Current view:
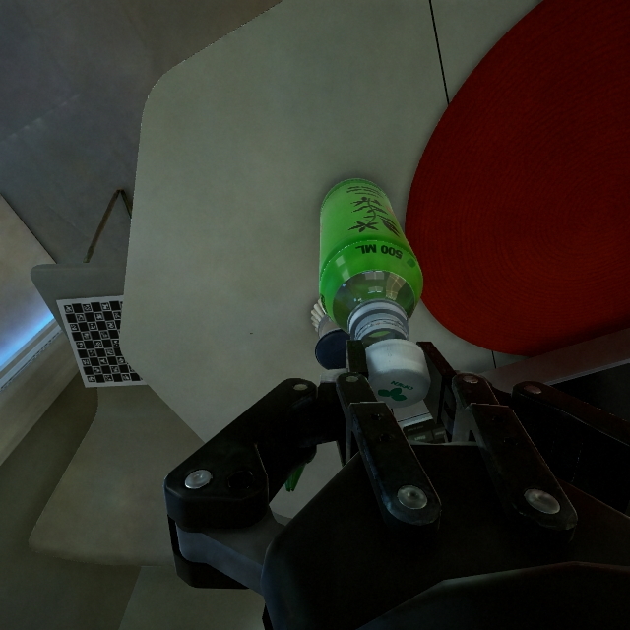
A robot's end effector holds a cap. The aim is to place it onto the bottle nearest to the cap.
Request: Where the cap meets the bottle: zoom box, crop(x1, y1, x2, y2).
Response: crop(310, 260, 450, 400)
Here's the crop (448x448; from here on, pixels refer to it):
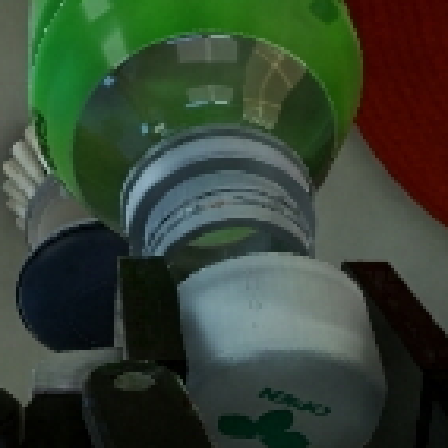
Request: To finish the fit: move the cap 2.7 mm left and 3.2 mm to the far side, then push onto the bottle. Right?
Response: Not yet. Swing the cap's back end 2° right and 8° to the near side, pivoting on its leading end. Then make that move, and slide it straight on.
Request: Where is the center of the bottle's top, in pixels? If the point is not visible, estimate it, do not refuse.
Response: [232, 282]
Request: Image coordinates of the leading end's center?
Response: [259, 319]
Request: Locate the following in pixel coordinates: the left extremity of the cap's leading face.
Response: [157, 335]
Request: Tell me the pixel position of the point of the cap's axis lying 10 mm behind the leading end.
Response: [269, 375]
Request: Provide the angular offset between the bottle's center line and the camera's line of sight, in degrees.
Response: 41
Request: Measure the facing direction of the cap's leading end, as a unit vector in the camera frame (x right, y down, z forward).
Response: [0.02, -0.68, 0.73]
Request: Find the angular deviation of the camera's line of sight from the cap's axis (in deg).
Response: 51
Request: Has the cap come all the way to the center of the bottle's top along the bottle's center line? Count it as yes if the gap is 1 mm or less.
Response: No
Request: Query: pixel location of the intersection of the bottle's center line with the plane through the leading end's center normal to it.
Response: [244, 338]
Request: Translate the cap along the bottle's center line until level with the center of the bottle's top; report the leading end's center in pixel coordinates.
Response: [246, 263]
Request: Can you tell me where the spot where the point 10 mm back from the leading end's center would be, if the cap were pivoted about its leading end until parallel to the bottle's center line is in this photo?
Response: [270, 368]
